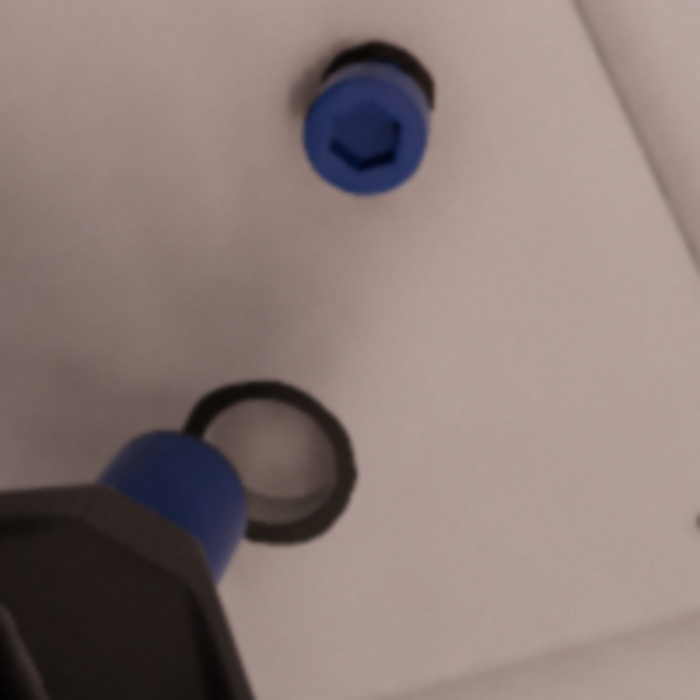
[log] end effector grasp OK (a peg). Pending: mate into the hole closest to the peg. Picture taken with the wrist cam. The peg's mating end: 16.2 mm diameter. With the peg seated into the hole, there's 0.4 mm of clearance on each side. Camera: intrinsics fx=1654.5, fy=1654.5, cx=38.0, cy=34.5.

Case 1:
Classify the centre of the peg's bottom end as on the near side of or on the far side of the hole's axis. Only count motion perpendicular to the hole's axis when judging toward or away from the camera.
near side

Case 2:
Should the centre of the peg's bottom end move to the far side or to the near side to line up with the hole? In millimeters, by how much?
6.0 mm to the far side

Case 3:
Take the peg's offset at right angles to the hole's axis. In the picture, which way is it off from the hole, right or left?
left

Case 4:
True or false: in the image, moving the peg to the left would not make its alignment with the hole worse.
False

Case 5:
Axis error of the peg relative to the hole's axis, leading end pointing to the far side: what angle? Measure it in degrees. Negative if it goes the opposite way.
3

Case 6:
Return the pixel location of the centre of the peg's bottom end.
[175, 500]

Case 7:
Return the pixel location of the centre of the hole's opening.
[267, 464]

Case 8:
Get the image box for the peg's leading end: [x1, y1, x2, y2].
[104, 428, 249, 572]

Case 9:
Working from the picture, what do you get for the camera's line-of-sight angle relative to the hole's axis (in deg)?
28

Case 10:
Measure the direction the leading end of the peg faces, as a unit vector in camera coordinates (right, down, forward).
[0.33, -0.12, 0.94]

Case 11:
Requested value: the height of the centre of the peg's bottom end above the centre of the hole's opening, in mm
27.6

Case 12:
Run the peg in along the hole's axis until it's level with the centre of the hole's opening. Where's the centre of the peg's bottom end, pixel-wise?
[220, 396]
